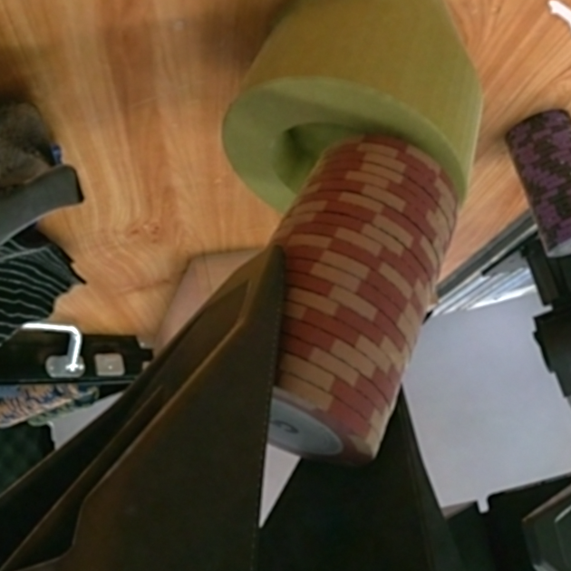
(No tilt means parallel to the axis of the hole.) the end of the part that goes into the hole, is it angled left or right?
right
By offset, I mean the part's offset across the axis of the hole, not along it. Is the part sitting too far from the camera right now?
No
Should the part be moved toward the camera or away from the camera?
away from the camera
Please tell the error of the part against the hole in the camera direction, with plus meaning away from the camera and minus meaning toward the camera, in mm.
-7.3 mm
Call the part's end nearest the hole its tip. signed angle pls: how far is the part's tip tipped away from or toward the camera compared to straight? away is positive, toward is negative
+7°
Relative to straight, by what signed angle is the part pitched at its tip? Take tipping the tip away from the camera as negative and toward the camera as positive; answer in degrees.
-7°
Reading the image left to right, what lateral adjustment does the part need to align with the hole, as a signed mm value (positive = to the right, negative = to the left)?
-13.5 mm
